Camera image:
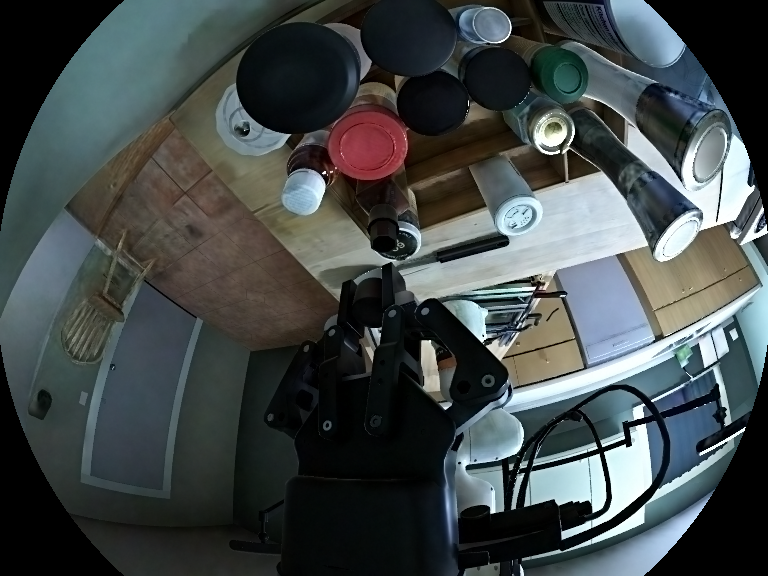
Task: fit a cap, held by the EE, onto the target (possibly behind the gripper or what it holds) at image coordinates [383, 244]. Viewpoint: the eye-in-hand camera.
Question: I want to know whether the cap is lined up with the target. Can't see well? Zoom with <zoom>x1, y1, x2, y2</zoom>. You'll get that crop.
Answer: <zoom>300, 220, 450, 370</zoom>
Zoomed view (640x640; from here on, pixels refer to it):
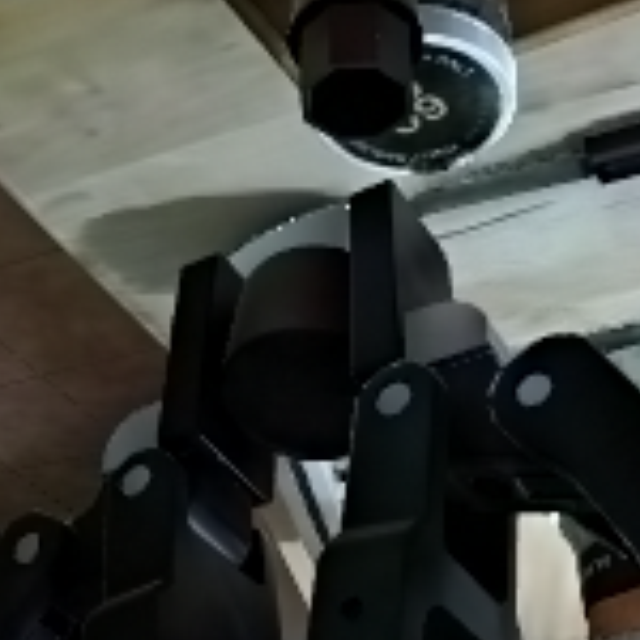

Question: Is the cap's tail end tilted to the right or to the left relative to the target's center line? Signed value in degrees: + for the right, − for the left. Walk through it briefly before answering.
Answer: Leading end at [322, 311]
20 mm back along its center line: [309, 400]
If it were straight, that would be at [321, 423]
The difference has a component of 10.9 px to the left
At about 6.85 px/mm, that's 10.9 / 6.85 = 1.6 mm
Its tail end leans asin(1.6 / 20) = 5° that way, so its leading end points to the right
Answer: -5

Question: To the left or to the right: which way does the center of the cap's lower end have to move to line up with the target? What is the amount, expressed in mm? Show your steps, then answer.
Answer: Leading end at [322, 311], target at [357, 102]
Gap along the axis ≈ 43.2 mm
Pushed straight on, it lands at [324, 111]
Its miss has a component of 33.3 px to the left
Scale that way ≈ 5.57 px/mm
Offset = 33.3 / 5.57 = 6.0 mm
Answer: 6.0 mm right

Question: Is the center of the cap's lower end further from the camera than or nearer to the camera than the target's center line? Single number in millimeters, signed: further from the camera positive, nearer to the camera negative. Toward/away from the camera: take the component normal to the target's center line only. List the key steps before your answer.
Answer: Leading end at [322, 311], target at [357, 102]
Gap along the axis ≈ 43.2 mm
Pushed straight on, it lands at [324, 111]
Its miss has a component of 8.2 px further from the camera
Scale that way ≈ 3.85 px/mm
Offset = 8.2 / 3.85 = 2.1 mm
Answer: 2.1

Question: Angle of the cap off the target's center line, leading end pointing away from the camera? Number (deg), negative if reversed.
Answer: 16

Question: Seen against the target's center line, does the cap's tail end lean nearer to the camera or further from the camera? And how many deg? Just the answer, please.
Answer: 16° nearer

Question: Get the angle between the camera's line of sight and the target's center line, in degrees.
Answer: 46

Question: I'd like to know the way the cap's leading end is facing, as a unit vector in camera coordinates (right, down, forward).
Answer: [0.07, -0.63, 0.78]

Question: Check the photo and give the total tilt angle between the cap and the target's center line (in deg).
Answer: 17
